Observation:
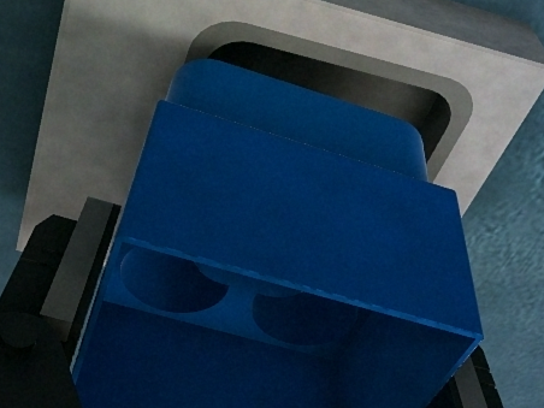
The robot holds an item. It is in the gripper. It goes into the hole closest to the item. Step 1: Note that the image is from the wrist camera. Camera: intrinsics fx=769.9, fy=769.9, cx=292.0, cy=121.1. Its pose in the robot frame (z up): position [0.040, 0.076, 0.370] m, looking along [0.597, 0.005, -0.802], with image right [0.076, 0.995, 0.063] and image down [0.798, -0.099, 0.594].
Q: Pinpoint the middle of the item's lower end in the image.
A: (269, 183)
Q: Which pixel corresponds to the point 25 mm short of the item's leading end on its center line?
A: (261, 261)
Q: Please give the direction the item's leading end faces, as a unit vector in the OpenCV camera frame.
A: [0.04, -0.60, 0.80]
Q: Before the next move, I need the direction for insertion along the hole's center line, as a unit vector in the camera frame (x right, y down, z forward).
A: [-0.06, -0.59, 0.80]
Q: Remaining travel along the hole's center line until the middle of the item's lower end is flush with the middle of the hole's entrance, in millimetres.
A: 6 mm
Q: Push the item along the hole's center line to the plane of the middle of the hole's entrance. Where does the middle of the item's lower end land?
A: (268, 166)
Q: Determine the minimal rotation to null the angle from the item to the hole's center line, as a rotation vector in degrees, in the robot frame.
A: [-6, 0, 0]
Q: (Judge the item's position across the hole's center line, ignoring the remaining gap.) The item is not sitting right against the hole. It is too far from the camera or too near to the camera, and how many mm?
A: Too near to the camera, by 1 mm.
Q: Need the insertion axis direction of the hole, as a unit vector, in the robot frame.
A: [0.00, 0.00, -1.00]
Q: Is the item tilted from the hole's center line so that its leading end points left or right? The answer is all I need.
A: right
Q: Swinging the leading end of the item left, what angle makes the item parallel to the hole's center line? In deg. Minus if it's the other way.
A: 6
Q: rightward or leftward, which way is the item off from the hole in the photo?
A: leftward
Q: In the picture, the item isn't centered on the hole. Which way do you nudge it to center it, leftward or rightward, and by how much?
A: Rightward, 8 mm
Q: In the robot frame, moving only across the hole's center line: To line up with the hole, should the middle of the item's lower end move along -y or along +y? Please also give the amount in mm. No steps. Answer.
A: 8 mm +y
